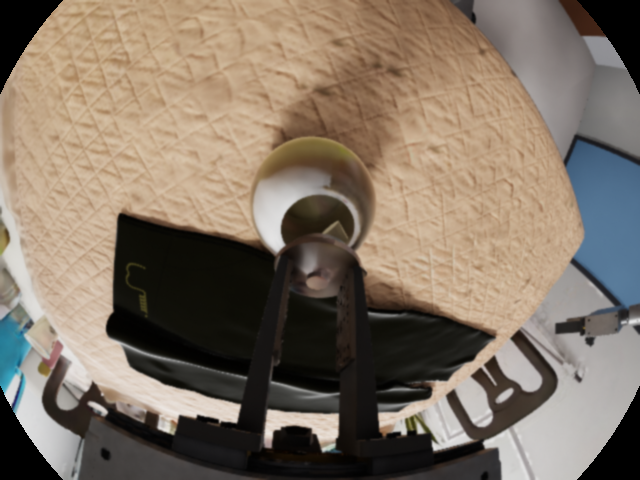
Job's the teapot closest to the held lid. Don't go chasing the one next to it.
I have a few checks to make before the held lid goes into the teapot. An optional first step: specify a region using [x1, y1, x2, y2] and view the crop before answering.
[210, 130, 370, 290]
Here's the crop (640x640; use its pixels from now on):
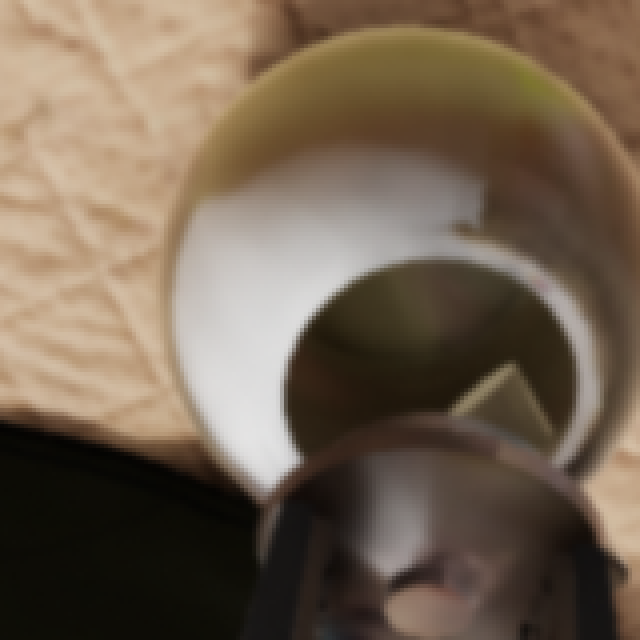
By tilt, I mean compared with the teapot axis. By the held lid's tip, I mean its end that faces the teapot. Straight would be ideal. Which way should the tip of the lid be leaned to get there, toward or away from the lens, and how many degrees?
Away from the lens, 11°
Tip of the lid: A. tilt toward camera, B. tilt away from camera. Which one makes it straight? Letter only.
B
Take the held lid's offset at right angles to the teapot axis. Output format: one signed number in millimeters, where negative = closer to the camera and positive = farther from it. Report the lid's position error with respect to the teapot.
15
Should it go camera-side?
Yes.
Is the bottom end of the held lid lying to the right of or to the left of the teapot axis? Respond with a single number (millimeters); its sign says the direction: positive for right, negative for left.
-2
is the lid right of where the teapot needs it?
no
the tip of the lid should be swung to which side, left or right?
left
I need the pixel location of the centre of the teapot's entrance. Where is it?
(432, 399)
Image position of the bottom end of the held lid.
(434, 511)
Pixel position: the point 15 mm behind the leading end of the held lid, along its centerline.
(429, 597)
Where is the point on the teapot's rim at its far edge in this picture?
(453, 520)
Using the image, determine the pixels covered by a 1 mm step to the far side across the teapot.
6.7
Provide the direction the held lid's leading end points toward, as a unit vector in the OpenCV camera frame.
[0.04, -0.67, 0.74]
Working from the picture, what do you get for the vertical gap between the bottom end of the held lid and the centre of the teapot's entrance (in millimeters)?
5 mm
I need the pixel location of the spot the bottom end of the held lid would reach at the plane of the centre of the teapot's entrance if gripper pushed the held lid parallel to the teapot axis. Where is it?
(431, 492)
